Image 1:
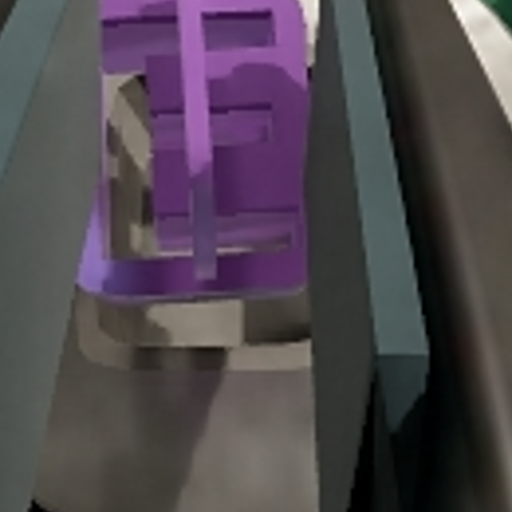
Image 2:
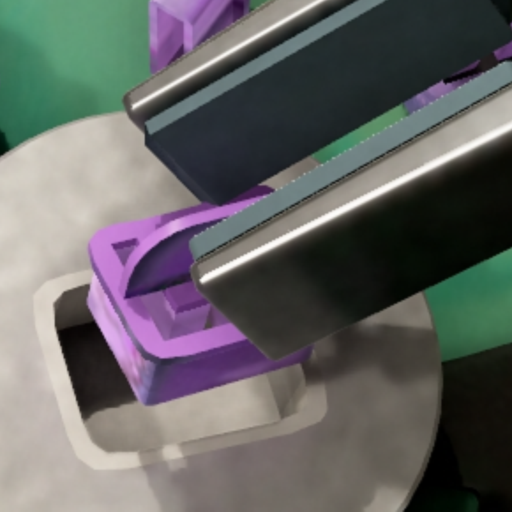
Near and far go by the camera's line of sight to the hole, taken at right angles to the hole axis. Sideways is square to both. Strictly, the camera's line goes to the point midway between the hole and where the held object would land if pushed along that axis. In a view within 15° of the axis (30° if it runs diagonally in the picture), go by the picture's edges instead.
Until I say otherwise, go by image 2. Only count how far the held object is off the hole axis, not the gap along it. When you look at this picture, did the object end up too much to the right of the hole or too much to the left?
right
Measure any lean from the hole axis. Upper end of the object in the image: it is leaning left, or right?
left
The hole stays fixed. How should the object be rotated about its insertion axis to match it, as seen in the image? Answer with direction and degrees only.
clockwise 6 degrees
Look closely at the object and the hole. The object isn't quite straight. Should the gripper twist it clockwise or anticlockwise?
clockwise
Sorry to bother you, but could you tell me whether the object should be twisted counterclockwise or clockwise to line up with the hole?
Clockwise
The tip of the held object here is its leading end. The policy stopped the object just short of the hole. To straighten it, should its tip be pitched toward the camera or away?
Its tip should be pitched away from the camera.
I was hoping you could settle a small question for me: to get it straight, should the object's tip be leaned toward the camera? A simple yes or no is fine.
No
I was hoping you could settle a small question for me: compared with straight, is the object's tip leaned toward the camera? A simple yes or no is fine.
Yes
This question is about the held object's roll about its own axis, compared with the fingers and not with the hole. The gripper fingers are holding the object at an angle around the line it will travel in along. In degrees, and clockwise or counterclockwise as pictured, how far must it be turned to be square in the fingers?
7 degrees, clockwise
